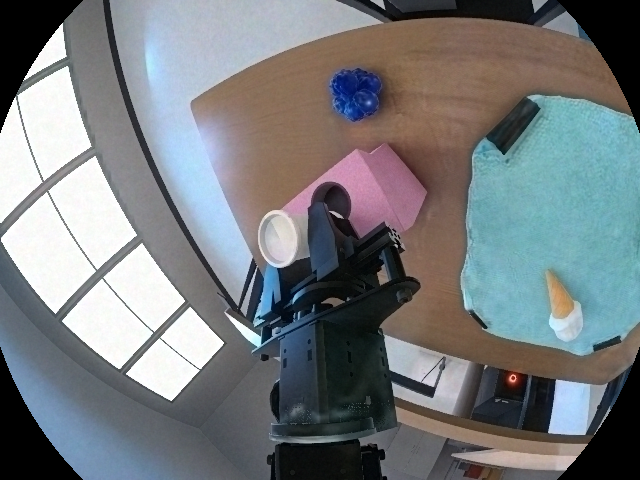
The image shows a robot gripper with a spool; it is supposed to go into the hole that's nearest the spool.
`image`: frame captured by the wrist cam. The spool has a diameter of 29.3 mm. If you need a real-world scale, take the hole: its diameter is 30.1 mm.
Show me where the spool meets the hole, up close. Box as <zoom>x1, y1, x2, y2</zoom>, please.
<zoom>240, 150, 390, 300</zoom>
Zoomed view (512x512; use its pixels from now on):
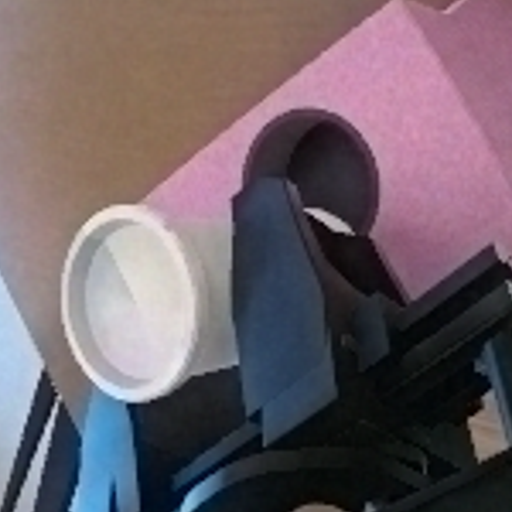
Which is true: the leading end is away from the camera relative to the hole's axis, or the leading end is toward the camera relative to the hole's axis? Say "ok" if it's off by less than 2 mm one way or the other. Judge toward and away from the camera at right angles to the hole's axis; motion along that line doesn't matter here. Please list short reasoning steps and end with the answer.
Leading end at (306, 283), hole at (307, 187)
Gap along the axis ≈ 12.9 mm
Pushed straight in, it lands at (337, 273)
Its miss has a component of 11.1 px toward the camera
Scale that way ≈ 4.13 px/mm
Offset = 11.1 / 4.13 = 2.7 mm
So: toward
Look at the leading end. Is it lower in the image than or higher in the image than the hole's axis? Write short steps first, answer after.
Leading end at (306, 283), hole at (307, 187)
Gap along the axis ≈ 12.9 mm
Pushed straight in, it lands at (337, 273)
Its miss has a component of 90.4 px down in the image
Scale that way ≈ 4.78 px/mm
Offset = 90.4 / 4.78 = 18.9 mm
So: lower
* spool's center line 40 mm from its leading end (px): (166, 299)
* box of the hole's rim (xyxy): [248, 115, 372, 258]
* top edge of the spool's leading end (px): (294, 209)
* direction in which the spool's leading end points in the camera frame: [0.58, -0.08, 0.81]
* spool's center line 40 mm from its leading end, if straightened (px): (174, 326)
